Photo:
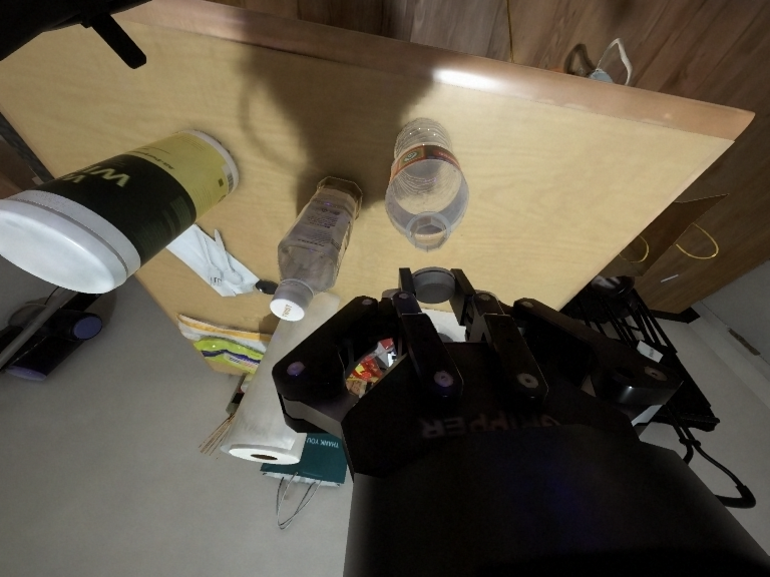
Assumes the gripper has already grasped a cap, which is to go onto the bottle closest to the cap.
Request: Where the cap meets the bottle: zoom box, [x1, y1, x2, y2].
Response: [370, 210, 490, 330]
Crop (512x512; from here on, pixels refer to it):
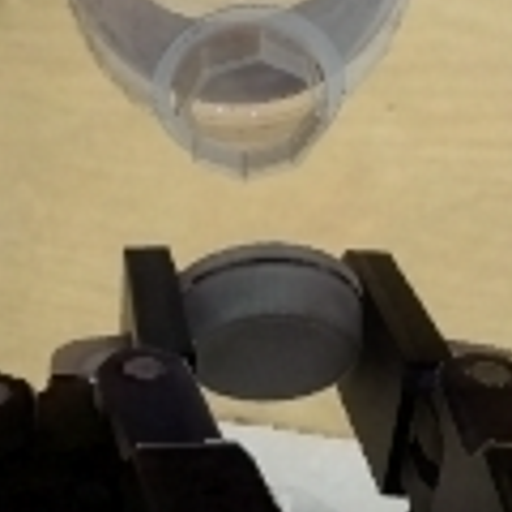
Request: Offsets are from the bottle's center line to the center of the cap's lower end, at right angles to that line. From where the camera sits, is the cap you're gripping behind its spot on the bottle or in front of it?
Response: Behind
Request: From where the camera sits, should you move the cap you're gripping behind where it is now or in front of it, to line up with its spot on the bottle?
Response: In front
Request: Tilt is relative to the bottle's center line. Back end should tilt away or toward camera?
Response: toward
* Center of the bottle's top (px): (252, 121)
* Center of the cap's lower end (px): (260, 298)
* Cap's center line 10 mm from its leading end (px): (267, 352)
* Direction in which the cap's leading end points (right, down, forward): [0.02, -0.81, 0.59]
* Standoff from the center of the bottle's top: 24 mm
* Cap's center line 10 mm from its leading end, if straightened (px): (263, 345)
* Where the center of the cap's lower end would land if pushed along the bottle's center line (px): (254, 200)
